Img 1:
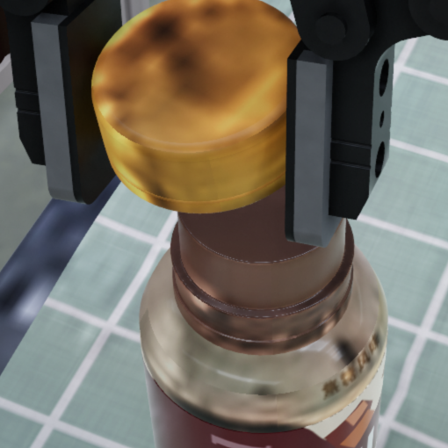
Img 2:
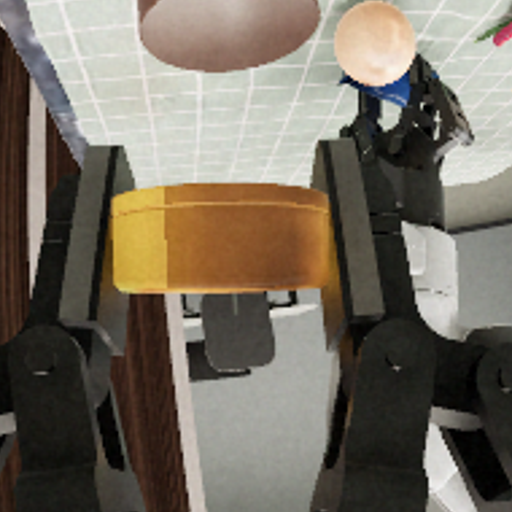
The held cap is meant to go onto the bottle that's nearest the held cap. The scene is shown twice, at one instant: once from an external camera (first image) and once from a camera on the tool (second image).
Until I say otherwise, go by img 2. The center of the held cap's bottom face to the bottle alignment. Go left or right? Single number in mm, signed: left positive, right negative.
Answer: -5.9
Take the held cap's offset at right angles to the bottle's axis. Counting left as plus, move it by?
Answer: -5.9 mm
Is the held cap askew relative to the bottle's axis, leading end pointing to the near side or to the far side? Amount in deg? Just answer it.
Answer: near side, 6°
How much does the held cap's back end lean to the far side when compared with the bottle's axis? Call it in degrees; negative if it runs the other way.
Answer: 6
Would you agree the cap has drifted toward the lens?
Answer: No
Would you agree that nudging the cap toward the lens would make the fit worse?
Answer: No
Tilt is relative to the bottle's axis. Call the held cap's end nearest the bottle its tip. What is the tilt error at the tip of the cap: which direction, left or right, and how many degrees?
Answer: Right, 6°
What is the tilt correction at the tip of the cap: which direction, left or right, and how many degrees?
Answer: Left, 6°
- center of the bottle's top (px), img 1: (261, 196)
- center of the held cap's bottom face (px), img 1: (213, 126)
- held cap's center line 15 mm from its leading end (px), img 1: (200, 72)
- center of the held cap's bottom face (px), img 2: (220, 202)
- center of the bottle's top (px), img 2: (230, 30)
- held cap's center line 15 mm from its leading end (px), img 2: (221, 283)
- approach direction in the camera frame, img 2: [-0.12, -0.92, 0.36]
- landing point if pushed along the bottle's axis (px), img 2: (204, 63)
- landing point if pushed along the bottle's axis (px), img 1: (216, 230)
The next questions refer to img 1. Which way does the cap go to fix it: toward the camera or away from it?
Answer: Away from the camera, 8.8 mm.
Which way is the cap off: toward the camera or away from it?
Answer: Toward the camera, 8.8 mm.
